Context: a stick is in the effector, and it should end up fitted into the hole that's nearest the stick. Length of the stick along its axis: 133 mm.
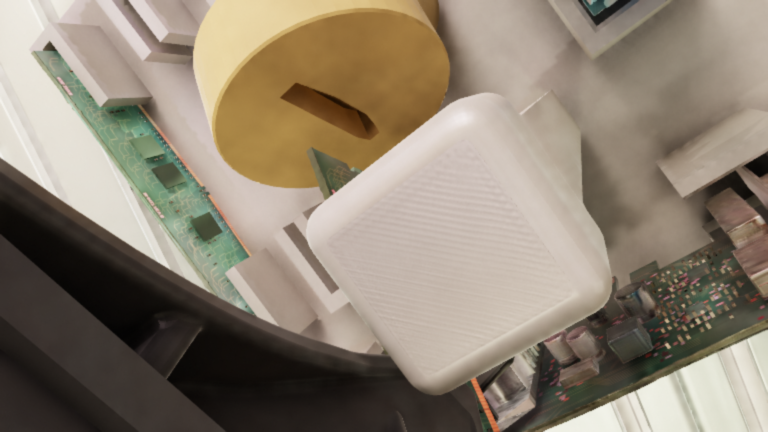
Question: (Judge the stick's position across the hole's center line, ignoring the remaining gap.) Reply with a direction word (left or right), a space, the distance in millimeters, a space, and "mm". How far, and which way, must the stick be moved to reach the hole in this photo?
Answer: right 3.0 mm
